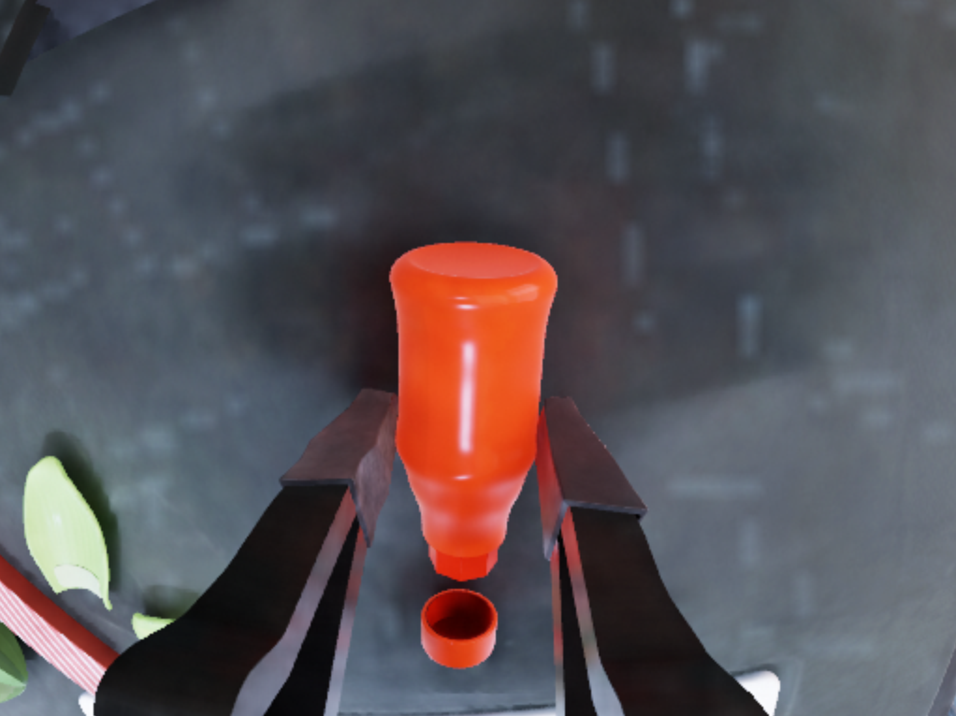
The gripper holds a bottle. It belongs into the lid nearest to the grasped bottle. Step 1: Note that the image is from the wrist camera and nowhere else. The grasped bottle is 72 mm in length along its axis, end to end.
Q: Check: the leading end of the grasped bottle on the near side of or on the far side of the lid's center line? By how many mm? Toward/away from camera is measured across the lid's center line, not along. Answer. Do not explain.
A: 4.9 mm to the near side
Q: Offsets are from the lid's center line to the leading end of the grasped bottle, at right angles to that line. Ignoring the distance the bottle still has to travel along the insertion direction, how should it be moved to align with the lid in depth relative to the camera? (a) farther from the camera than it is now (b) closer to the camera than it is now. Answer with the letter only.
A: a
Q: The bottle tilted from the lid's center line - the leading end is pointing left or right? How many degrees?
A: 0 degrees
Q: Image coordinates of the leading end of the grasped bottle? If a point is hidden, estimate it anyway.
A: (463,558)
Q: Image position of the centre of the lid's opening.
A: (459,614)
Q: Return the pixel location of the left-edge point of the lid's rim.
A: (426,612)
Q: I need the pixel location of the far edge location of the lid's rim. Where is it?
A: (460,591)
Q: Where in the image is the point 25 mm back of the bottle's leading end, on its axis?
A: (466,472)
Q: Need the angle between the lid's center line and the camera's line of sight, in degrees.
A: 41
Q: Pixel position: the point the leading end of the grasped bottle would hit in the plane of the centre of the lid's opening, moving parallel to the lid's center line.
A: (459,628)
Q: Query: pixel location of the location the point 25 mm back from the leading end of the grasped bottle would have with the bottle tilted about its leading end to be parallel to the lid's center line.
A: (467,472)
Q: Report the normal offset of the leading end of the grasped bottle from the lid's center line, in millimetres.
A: 4.9
